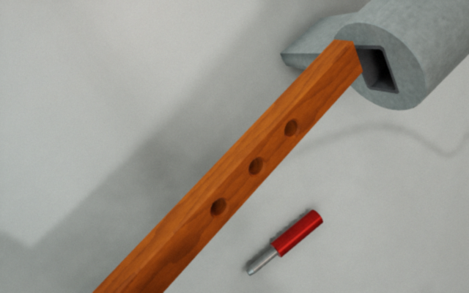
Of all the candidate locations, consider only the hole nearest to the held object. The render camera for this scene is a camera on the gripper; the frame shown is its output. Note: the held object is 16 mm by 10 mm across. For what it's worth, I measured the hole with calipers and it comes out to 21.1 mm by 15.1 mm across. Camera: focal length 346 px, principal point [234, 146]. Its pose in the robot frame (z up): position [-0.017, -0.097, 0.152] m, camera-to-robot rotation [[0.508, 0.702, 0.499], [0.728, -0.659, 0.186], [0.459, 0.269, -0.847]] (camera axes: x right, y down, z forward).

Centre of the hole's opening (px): [374, 69]
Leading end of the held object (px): [349, 54]
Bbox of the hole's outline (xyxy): [353, 48, 396, 90]
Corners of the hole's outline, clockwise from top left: [353, 48], [381, 49], [396, 90], [368, 86]
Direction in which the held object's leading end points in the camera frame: [0.68, -0.71, 0.21]
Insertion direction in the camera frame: [0.73, -0.66, 0.19]
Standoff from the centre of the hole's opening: 8.4 mm
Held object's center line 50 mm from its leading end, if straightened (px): [262, 133]
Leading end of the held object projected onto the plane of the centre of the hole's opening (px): [362, 42]

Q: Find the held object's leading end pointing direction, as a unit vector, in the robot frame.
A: [-0.05, 1.00, -0.05]

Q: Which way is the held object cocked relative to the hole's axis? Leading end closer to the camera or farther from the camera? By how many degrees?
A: Farther, 1°

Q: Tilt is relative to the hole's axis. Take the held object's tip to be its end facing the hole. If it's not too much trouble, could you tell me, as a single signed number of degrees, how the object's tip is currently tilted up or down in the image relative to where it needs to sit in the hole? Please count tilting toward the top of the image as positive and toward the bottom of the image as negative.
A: +4°

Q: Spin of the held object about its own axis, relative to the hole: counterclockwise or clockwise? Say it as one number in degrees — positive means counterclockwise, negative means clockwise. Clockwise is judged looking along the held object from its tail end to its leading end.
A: -7

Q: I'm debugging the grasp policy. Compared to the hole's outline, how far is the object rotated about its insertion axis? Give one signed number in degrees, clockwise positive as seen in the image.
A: 7°

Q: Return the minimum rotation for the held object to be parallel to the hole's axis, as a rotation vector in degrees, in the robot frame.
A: [3, 0, -3]

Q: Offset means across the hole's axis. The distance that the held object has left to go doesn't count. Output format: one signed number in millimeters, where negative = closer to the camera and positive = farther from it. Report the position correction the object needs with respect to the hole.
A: 6.8

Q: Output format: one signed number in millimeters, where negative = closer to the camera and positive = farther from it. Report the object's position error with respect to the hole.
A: -6.8

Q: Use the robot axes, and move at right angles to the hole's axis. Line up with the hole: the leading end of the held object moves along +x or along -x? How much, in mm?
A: +x, 13.6 mm

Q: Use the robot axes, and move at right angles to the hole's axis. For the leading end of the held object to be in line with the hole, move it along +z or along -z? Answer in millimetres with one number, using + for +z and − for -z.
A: 1.1
